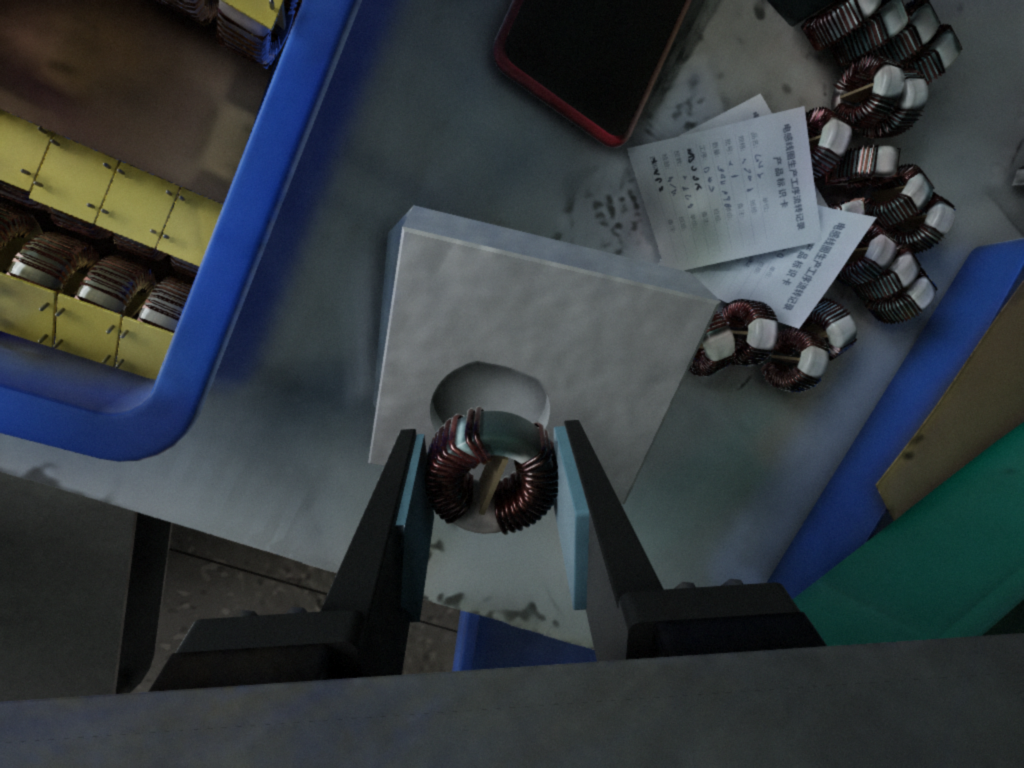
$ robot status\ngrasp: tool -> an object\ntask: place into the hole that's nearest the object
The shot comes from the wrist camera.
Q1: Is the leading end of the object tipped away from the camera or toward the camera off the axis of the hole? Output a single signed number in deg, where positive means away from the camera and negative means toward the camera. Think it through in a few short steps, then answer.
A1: If it were straight, the object would be seen about 38° from end-on
It's seen about 39° from end-on
Its rear end leans 39 - 38 = 1° away from the camera, so its leading end points toward the camera
Answer: -1
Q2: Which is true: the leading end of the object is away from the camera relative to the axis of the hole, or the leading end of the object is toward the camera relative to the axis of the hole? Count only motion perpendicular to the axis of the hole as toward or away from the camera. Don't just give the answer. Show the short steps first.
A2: Leading end at [491, 452], hole at [490, 412]
Gap along the axis ≈ 29.1 mm
Pushed straight in, it lands at [490, 399]
Its miss has a component of 13.3 px toward the camera
Scale that way ≈ 2.45 px/mm
Offset = 13.3 / 2.45 = 5.4 mm
Answer: Toward
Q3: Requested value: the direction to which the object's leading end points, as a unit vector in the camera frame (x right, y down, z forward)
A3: [-0.05, -0.52, 0.85]
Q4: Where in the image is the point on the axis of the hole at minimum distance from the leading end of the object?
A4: [491, 467]
